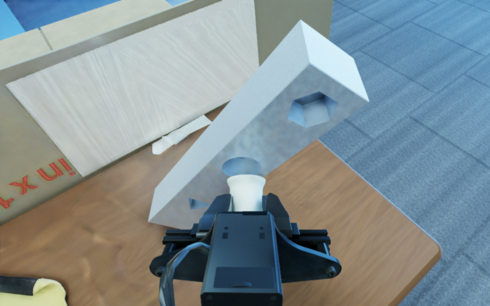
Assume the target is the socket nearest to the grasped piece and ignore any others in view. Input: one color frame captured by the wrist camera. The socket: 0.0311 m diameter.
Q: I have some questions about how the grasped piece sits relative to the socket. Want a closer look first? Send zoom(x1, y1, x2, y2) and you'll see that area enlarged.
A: zoom(190, 140, 290, 240)
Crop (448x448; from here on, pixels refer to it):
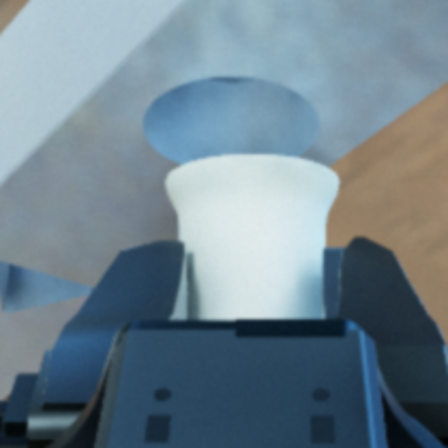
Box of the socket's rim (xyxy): [142, 76, 319, 173]
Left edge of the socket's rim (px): (142, 127)
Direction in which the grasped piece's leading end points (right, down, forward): [0.00, -0.92, 0.39]
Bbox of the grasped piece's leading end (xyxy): [166, 153, 338, 205]
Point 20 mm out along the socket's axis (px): (230, 228)
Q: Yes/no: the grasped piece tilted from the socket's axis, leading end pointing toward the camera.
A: Yes
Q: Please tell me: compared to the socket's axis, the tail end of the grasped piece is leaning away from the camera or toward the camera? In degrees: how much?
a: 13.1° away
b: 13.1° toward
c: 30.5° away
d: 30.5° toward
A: a
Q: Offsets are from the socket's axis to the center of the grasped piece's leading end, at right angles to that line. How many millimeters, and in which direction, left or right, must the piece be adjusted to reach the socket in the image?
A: 3.7 mm, left
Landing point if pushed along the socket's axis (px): (252, 133)
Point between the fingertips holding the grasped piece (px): (252, 284)
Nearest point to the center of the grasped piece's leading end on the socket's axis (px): (231, 175)
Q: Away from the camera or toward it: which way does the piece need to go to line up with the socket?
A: toward
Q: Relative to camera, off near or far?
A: Far
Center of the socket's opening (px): (231, 127)
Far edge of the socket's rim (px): (231, 173)
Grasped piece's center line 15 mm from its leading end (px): (252, 266)
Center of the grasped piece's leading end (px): (252, 181)
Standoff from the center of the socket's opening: 0.0098 m
